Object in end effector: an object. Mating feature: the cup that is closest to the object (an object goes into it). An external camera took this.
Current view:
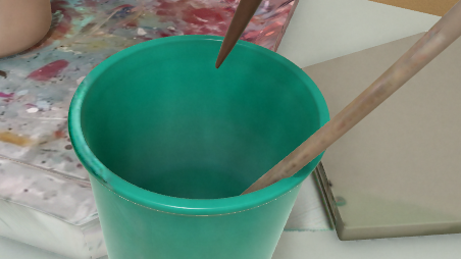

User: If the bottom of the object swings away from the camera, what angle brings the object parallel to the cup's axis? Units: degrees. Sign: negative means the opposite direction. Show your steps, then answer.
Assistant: Bottom at (218, 63)
10 mm back along its center line: (230, 39)
If it were straight, that would be at (220, 35)
The difference has a component of 1.4 px toward the camera
At about 1.77 px/mm, that's 1.4 / 1.77 = 0.8 mm
Its rear end leans asin(0.8 / 10) = 5° that way, so its bottom points away from the camera
So: -5
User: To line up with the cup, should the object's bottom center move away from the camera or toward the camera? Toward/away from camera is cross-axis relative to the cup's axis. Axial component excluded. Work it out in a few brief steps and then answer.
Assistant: Bottom at (218, 63), cup at (204, 101)
Gap along the axis ≈ 17.8 mm
Pushed straight in, it lands at (214, 107)
Its miss has a component of 6.0 px toward the camera
Scale that way ≈ 1.92 px/mm
Offset = 6.0 / 1.92 = 3.1 mm
So: Away
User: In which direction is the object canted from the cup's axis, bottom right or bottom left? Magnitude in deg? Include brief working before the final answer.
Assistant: Bottom at (218, 63)
10 mm back along its center line: (230, 39)
If it were straight, that would be at (220, 35)
The difference has a component of 10.3 px right
At about 3.41 px/mm, that's 10.3 / 3.41 = 3.0 mm
Its rear end leans asin(3.0 / 10) = 17° that way, so its bottom points left
So: Left, 17°
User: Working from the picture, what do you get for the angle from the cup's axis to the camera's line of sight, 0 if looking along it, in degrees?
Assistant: 50°
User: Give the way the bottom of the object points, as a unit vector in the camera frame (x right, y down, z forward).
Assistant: [-0.41, 0.68, 0.61]
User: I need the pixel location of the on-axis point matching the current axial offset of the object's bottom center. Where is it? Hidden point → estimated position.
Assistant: (207, 57)
